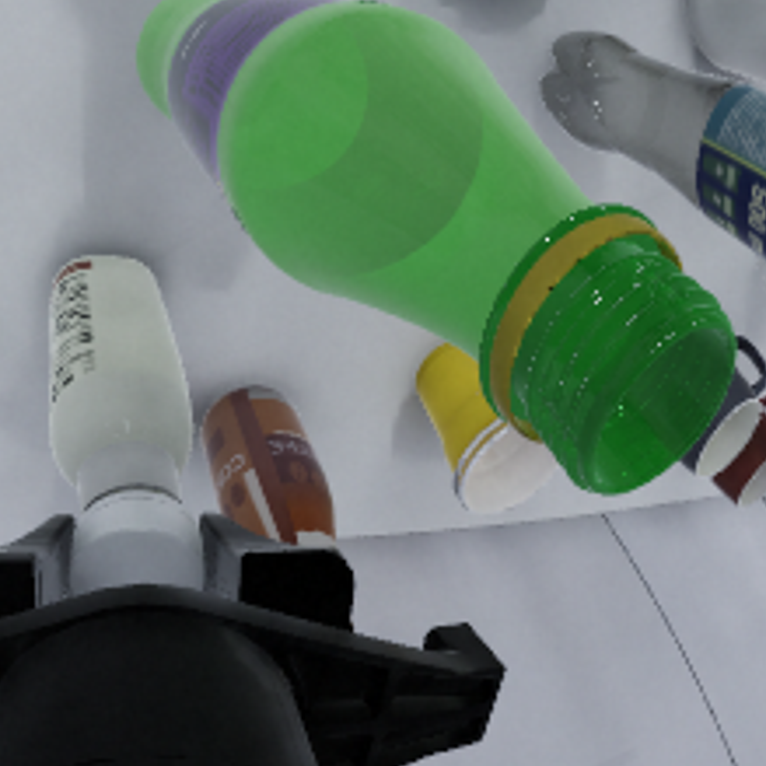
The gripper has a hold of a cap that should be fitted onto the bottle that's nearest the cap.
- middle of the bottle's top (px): [133, 520]
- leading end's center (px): [136, 545]
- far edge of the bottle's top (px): [137, 552]
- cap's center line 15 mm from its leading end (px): [137, 577]
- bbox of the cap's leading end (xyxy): [72, 491, 201, 594]
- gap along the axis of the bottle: 1.3 cm
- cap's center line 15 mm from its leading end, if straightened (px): [142, 586]
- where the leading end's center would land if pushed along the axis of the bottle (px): [132, 512]

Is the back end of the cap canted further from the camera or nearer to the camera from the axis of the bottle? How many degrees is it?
nearer, 15.8°

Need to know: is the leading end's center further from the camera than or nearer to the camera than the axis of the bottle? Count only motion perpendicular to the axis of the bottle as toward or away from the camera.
nearer
